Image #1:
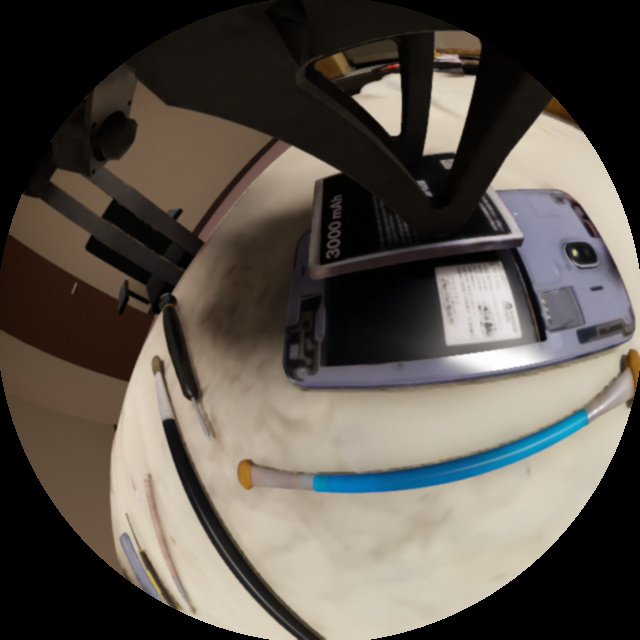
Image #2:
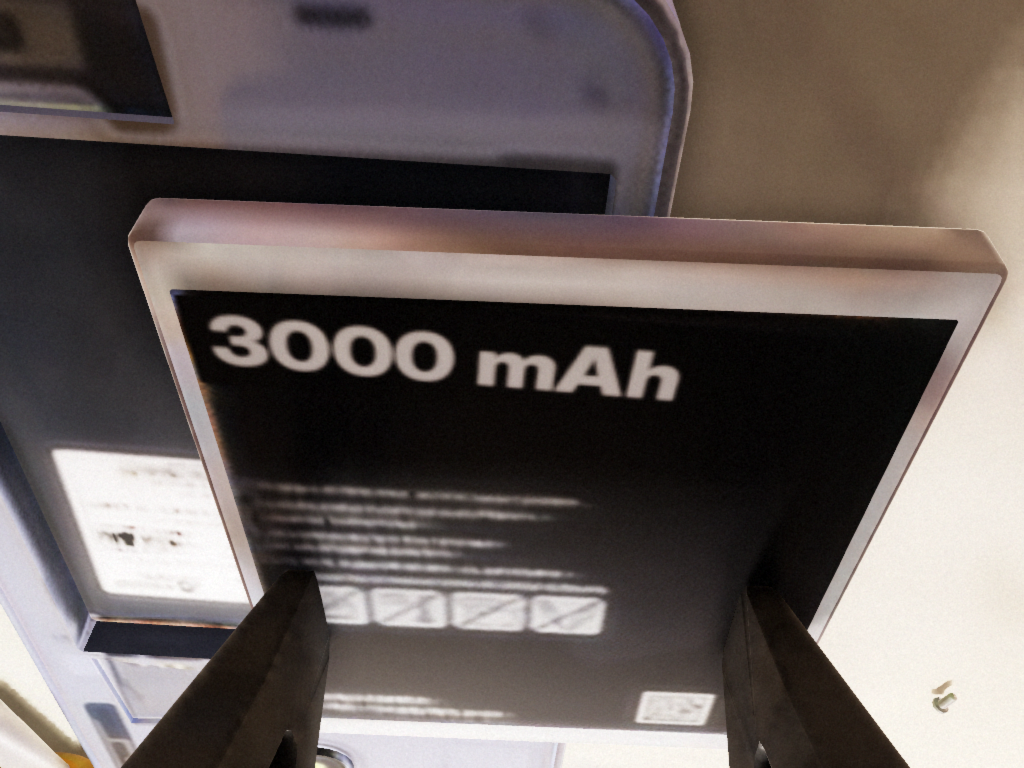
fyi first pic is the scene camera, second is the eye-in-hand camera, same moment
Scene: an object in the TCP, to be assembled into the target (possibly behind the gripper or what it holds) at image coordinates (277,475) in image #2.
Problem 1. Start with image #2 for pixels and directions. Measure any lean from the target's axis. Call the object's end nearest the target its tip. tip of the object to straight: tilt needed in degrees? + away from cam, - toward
+3°
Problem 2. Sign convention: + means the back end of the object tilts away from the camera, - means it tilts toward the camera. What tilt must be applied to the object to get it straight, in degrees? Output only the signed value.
-3
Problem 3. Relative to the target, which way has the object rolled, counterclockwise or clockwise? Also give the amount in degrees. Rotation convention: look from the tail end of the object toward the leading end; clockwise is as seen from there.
2° counterclockwise
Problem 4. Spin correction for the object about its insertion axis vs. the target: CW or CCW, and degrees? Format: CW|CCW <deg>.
CW 2
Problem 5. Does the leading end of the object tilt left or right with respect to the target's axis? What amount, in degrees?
0°
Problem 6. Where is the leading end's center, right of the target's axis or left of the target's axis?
Right
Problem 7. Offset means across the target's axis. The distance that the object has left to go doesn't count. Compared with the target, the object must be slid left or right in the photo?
Left
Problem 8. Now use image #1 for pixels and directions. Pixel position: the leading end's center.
(403, 202)
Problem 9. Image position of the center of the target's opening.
(424, 267)
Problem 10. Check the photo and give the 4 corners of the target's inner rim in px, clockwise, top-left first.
(327, 228), (488, 197), (548, 341), (320, 367)
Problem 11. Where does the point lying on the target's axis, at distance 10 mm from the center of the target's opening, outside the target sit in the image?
(422, 250)
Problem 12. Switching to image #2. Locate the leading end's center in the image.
(541, 532)
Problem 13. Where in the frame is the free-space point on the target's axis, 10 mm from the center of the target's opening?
(255, 547)
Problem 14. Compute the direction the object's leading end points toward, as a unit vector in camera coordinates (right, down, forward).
[0.03, -0.70, 0.72]
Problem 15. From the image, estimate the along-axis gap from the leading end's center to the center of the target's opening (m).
0.0070
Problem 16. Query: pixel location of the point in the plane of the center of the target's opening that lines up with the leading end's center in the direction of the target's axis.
(542, 482)
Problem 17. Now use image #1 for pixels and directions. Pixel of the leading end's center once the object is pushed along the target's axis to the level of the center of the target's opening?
(406, 214)
